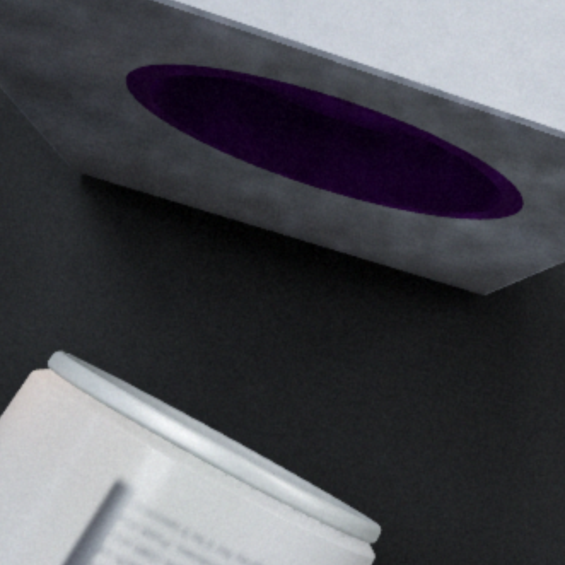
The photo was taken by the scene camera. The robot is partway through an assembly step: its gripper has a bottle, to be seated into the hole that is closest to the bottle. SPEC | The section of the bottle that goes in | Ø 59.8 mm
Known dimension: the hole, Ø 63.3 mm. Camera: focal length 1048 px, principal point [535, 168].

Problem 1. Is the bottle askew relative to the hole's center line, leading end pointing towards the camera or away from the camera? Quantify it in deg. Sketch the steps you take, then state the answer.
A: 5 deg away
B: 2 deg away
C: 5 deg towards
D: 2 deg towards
If it were straight, the bottle would be seen about 93° from end-on
It's seen about 91° from end-on
Its back end leans 93 - 91 = 2° towards the camera, so its leading end points away from the camera
Answer: B

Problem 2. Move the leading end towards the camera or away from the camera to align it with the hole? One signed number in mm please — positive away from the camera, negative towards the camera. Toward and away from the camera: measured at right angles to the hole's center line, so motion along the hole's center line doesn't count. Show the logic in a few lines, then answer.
Leading end at [223, 439], hole at [329, 152]
Gap along the axis ≈ 51.0 mm
Pushed straight in, it lands at [323, 141]
Its miss has a component of 8.2 px towards the camera
Scale that way ≈ 1.29 px/mm
Offset = 8.2 / 1.29 = 6.4 mm
Answer: 6.4

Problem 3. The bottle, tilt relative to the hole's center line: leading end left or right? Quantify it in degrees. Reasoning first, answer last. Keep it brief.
Leading end at [223, 439]
10 mm back along its center line: [188, 498]
If it were straight, that would be at [202, 503]
The difference has a component of 15.2 px left
At about 6.59 px/mm, that's 15.2 / 6.59 = 2.3 mm
Its back end leans asin(2.3 / 10) = 13° that way, so its leading end points right
Answer: 13 deg right

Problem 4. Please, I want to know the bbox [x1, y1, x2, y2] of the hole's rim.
[150, 75, 501, 212]

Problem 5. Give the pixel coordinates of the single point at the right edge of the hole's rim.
[496, 206]

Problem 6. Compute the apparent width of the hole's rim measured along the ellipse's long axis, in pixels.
367

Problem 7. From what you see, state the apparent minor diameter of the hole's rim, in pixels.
81

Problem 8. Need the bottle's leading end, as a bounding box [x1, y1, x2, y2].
[56, 349, 382, 527]

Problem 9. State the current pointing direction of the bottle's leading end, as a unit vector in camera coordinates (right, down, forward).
[0.46, -0.83, 0.32]

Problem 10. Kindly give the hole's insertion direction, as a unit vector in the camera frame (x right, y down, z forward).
[0.26, -0.93, 0.26]

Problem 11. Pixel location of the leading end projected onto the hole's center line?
[233, 439]
